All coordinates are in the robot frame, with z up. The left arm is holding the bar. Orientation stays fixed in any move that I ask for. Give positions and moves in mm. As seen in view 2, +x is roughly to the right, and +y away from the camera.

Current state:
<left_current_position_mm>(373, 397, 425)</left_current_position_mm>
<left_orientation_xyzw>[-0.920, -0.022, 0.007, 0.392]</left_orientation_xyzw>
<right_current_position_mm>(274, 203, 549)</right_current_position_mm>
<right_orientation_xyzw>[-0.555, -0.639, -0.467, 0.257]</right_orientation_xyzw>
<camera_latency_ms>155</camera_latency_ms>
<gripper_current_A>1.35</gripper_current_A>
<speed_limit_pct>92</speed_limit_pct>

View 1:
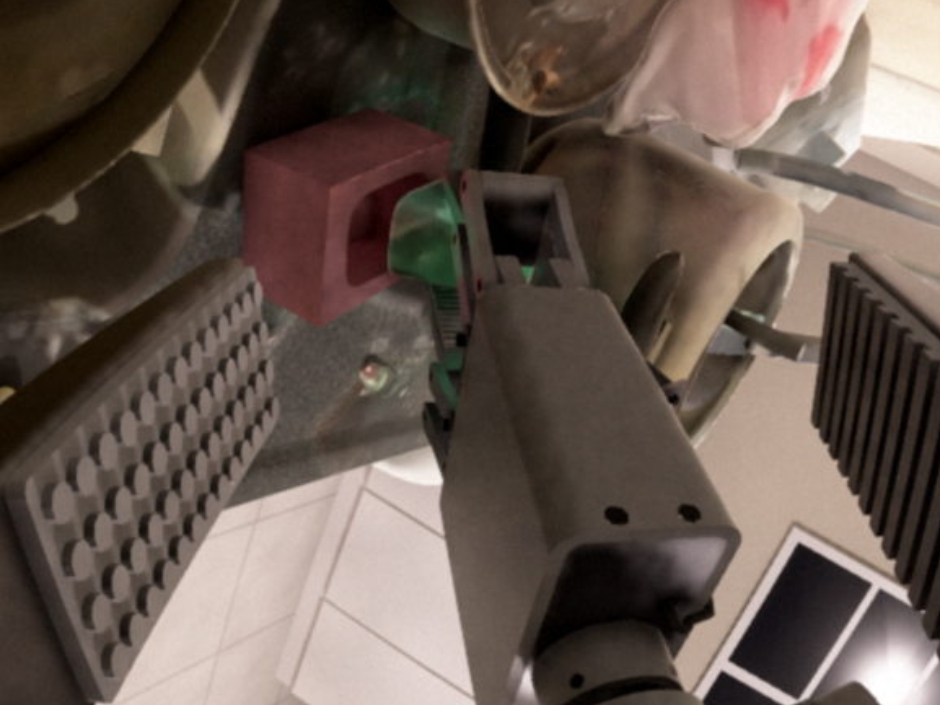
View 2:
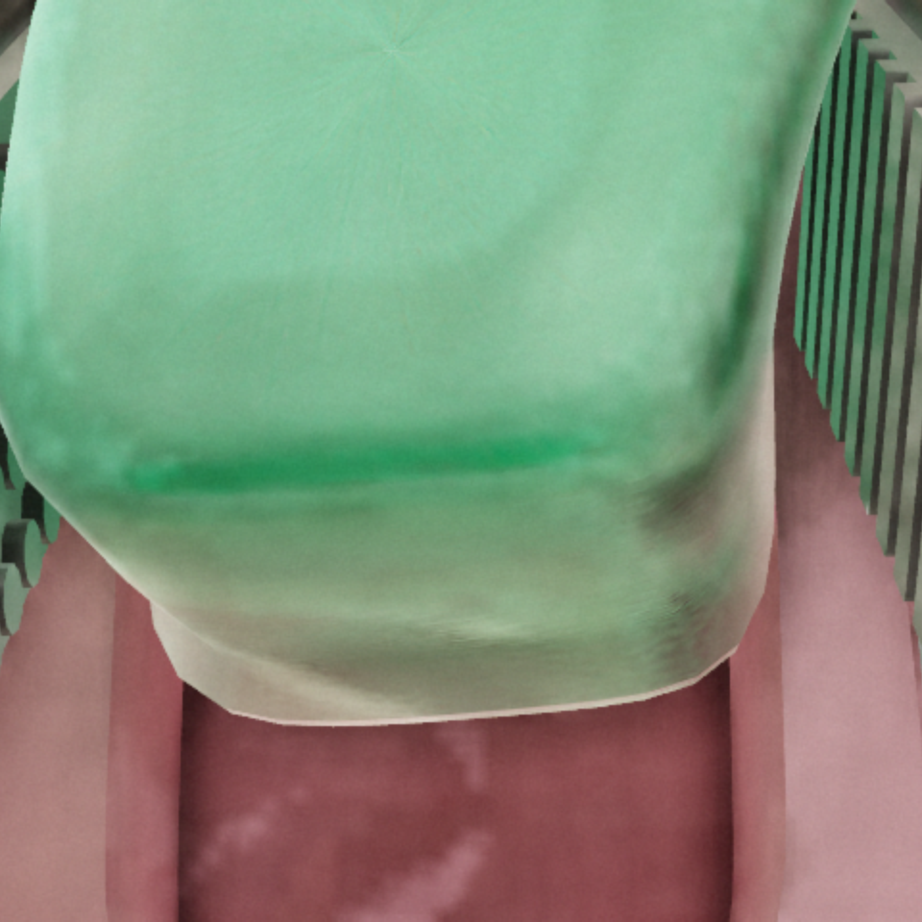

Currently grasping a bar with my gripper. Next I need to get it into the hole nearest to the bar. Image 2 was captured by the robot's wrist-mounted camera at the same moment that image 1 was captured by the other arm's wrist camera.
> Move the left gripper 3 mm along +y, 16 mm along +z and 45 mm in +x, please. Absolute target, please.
(418, 400, 441)
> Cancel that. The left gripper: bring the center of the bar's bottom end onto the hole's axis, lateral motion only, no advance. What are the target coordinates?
(372, 379, 425)
